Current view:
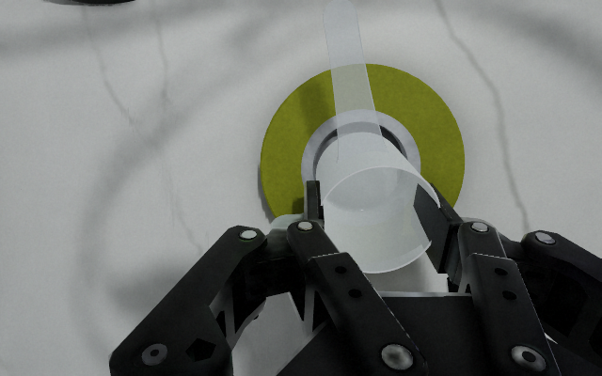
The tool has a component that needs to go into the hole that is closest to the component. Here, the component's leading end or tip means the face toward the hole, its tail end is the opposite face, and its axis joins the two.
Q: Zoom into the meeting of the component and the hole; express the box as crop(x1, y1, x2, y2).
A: crop(270, 90, 470, 290)
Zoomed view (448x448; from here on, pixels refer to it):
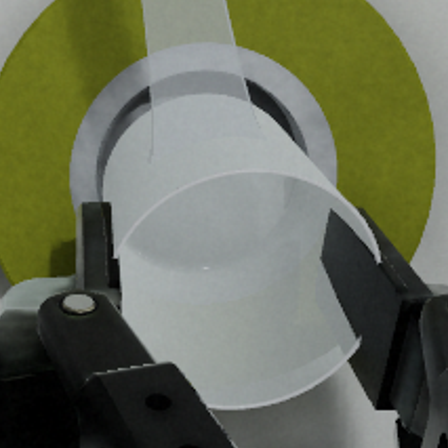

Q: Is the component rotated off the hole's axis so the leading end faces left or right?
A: left

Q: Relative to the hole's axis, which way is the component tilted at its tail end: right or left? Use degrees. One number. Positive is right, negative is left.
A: 5

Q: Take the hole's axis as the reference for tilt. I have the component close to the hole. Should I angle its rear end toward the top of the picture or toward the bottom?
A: Top
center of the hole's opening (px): (201, 177)
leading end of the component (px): (199, 185)
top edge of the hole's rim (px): (205, 70)
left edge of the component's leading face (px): (102, 188)
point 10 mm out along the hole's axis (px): (204, 185)
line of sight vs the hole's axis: 11°
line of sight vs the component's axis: 25°

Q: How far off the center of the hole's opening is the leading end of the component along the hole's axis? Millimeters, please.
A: Can't tell exactly when looking along the axis: roughly 0 to 14 mm. A look from the side would settle it.
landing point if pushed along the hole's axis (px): (197, 179)
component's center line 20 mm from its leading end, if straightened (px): (206, 204)
